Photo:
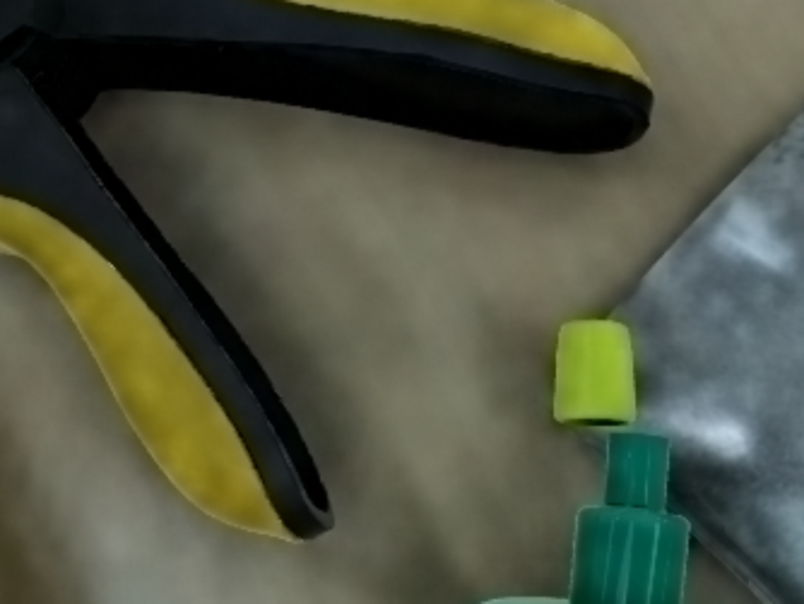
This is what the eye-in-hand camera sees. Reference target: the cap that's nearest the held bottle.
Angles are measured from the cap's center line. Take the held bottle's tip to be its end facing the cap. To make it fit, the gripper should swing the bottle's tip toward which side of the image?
Left
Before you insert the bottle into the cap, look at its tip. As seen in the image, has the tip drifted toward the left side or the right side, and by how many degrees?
The right side, 4 degrees
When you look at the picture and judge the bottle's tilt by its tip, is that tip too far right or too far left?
The tip is too far right.
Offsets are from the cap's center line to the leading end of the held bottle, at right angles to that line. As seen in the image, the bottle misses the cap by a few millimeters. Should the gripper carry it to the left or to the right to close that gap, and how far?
To the left, 6 mm
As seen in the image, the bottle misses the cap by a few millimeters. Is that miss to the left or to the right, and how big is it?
To the right, 6 mm
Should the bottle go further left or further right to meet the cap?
left
